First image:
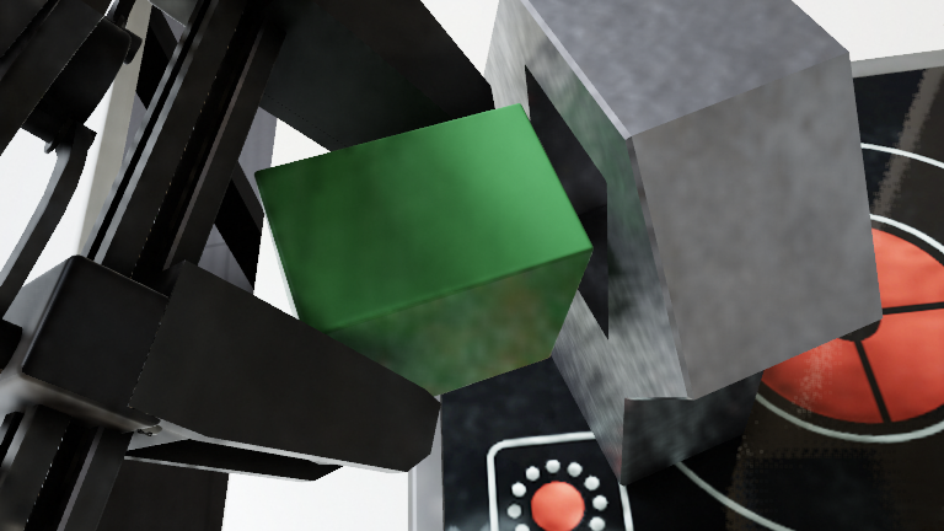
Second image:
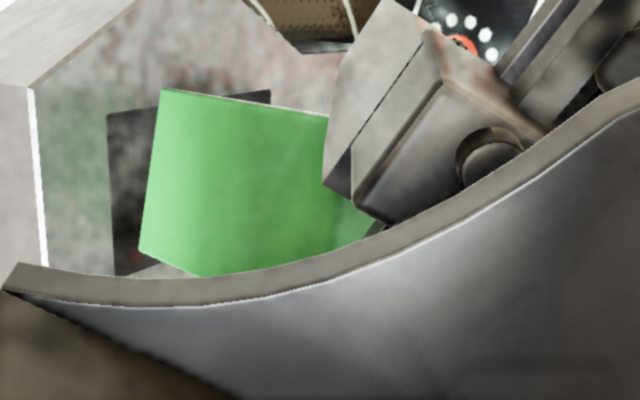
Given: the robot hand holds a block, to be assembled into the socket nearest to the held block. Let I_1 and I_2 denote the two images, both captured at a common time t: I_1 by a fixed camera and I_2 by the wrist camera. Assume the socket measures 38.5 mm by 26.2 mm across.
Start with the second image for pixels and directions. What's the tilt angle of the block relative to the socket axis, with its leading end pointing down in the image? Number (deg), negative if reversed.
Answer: -2
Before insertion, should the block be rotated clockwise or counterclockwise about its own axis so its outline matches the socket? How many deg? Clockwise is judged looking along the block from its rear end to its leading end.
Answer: counterclockwise, 12 degrees
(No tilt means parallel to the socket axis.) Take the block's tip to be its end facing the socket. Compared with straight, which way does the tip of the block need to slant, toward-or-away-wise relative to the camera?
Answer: Toward the camera
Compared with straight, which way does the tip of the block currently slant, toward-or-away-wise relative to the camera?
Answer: Away from the camera
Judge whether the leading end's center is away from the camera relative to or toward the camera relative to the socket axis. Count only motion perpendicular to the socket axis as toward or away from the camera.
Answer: away
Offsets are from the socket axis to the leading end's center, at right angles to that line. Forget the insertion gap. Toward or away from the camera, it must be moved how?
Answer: Toward the camera
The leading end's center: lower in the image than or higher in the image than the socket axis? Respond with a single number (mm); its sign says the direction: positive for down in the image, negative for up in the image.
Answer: -1.5
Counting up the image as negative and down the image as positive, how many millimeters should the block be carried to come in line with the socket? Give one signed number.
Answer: +1.5 mm
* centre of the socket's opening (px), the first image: (568, 210)
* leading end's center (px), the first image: (537, 240)
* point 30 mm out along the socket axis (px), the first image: (385, 282)
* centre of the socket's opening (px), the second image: (199, 175)
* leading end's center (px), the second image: (240, 175)
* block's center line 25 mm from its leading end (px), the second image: (349, 206)
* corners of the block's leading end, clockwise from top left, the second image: (159, 86), (325, 113), (303, 245), (136, 251)
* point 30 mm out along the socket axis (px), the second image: (345, 208)
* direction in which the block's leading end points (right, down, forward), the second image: [-0.73, -0.21, 0.66]
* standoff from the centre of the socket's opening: 5.7 mm
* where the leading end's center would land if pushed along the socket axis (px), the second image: (215, 170)
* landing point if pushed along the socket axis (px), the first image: (570, 227)
